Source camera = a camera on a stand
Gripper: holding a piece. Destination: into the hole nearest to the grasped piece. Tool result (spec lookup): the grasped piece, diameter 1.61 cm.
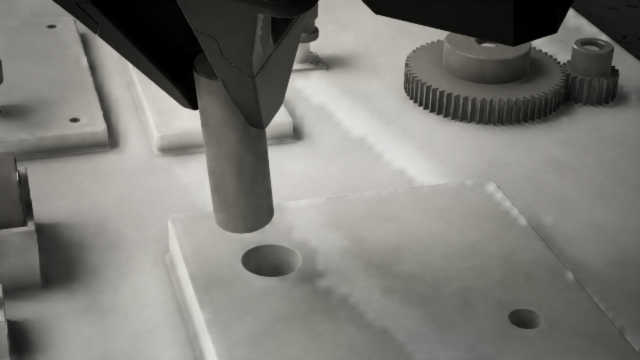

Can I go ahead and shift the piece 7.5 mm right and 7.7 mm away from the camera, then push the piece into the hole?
No. Tilt the piece's rear end 5° right and 9° away from the camera, pivoting on its leading end. Then make that move, and push it straight in.
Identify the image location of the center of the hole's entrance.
(271, 260)
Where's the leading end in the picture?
(244, 215)
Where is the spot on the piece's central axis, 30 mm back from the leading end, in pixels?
(233, 124)
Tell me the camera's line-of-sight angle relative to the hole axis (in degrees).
57°
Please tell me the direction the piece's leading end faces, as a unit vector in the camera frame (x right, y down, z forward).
[0.06, 0.79, 0.62]
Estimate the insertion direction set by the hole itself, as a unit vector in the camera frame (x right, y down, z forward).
[-0.03, 0.87, 0.48]
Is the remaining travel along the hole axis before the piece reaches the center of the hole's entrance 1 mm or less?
No
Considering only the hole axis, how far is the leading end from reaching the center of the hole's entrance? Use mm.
19.2 mm
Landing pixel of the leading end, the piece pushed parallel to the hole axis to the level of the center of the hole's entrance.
(244, 275)
